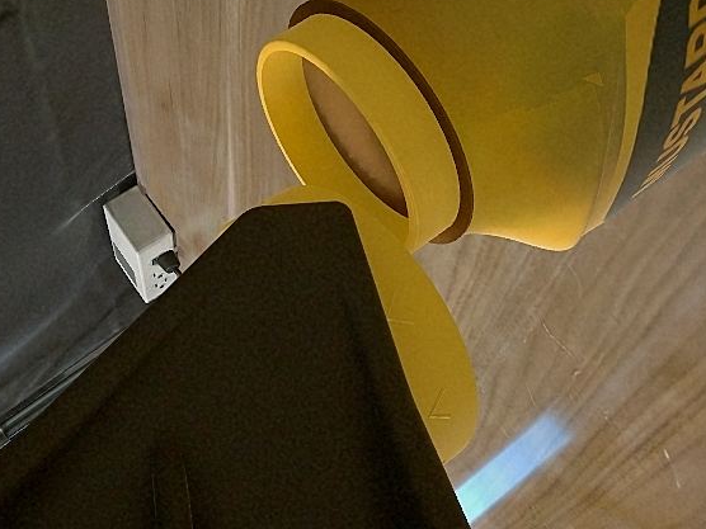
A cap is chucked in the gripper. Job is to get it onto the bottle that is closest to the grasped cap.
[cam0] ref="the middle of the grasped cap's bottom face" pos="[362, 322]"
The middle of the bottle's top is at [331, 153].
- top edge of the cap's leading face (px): [280, 193]
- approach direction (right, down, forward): [0.80, -0.51, 0.32]
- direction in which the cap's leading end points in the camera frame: [0.77, -0.43, 0.46]
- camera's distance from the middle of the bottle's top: 14.5 cm
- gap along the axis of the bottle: 12 mm
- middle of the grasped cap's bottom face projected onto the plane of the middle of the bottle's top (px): [429, 273]
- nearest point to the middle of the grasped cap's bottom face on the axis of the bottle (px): [264, 196]
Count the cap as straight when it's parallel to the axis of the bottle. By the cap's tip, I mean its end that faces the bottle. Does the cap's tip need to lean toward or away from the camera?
It needs to lean toward the camera.
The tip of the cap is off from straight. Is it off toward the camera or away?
away
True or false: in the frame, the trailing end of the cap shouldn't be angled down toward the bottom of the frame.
False
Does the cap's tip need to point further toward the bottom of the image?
No
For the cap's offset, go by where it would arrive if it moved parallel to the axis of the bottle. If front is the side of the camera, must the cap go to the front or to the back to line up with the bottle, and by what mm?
To the back, 4 mm.
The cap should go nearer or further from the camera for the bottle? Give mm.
Further, 4 mm.
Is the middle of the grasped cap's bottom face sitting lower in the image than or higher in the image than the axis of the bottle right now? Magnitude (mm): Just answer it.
21 mm lower
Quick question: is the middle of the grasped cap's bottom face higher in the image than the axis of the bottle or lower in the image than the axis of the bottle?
lower
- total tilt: 10 degrees
